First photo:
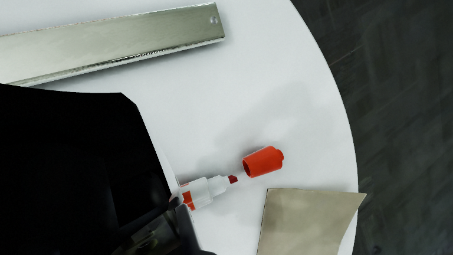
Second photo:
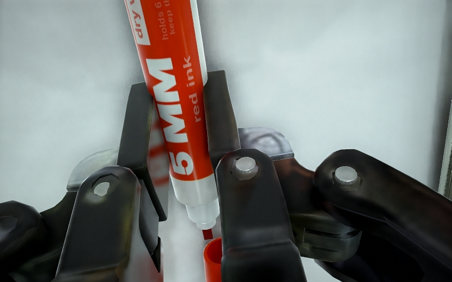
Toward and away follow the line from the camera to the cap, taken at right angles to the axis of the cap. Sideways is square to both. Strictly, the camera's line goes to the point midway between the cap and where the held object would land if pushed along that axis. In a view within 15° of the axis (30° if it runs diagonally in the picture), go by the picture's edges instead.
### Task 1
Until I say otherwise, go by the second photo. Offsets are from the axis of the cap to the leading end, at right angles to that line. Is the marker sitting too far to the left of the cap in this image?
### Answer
Yes
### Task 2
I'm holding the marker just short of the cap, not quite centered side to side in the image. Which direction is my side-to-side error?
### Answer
Leftward.
